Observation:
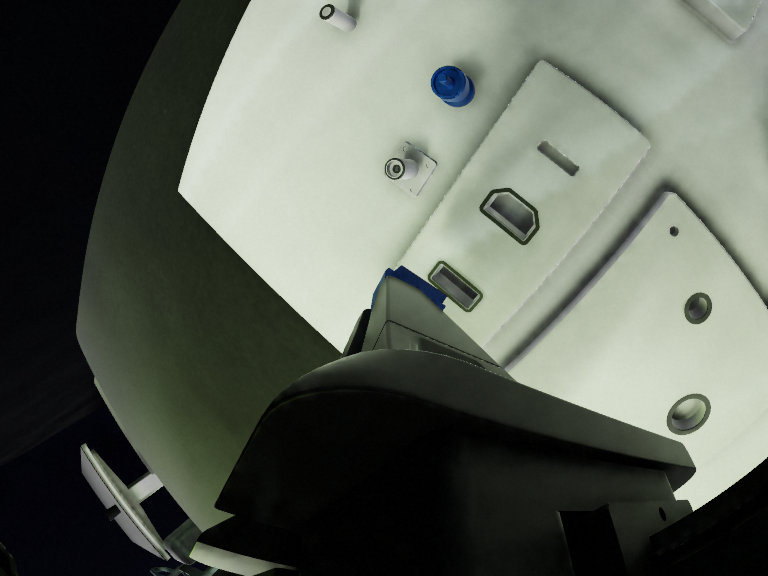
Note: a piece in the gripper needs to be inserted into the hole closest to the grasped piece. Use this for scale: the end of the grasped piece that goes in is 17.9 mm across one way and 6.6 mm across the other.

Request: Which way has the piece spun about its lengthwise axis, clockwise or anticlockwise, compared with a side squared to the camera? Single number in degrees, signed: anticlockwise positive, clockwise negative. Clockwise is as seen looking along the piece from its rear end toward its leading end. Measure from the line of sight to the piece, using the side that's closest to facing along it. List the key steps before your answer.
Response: Across its leading end, its midline runs from (397, 272) to (442, 303)
Square to the camera, that would run from (399, 269) to (439, 306)
So it's rolled about 10° anticlockwise
=> +10
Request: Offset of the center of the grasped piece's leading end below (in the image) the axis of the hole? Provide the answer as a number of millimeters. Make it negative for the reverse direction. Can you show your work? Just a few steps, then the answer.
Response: Leading end at (419, 287), hole at (454, 286)
Gap along the axis ≈ 29.1 mm
Pushed straight in, it lands at (444, 266)
Its miss has a component of 18.5 px toward the top of the picture
Scale that way ≈ 2.4 px/mm
Offset = 18.5 / 2.4 = 7.7 mm
=> -7.7
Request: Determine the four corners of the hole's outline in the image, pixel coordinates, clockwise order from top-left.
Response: (441, 264), (479, 295), (467, 308), (431, 278)
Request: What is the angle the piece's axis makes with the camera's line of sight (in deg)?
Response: 27°
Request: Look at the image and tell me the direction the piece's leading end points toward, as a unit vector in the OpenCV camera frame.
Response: [0.40, -0.34, 0.85]
